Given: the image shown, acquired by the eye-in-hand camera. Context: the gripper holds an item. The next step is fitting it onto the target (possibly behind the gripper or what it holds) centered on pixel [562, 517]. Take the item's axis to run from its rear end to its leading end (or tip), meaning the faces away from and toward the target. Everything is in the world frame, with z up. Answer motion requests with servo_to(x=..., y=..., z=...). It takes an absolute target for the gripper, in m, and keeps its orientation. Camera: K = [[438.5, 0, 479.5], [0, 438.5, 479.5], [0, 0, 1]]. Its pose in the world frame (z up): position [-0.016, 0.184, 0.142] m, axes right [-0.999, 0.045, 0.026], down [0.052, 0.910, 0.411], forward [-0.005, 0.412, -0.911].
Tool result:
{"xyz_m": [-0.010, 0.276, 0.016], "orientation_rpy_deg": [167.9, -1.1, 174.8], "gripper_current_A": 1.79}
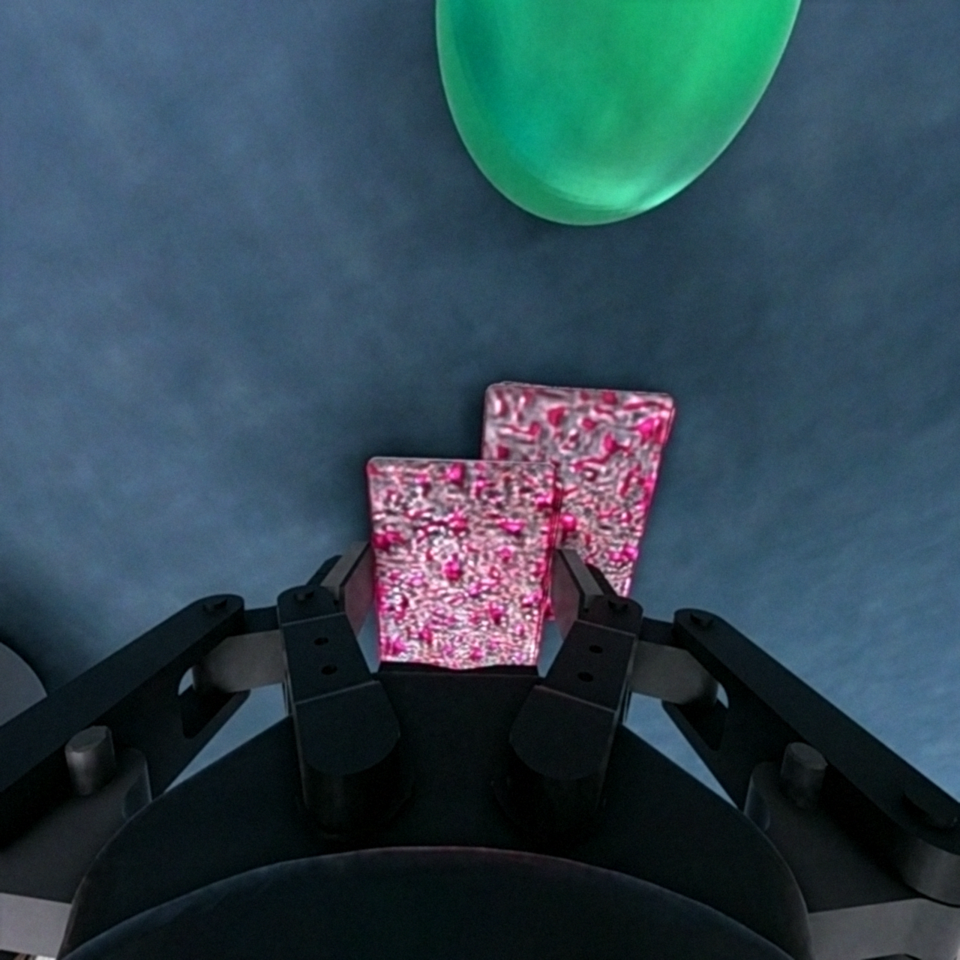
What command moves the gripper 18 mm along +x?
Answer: servo_to(x=0.008, y=0.276, z=0.016)
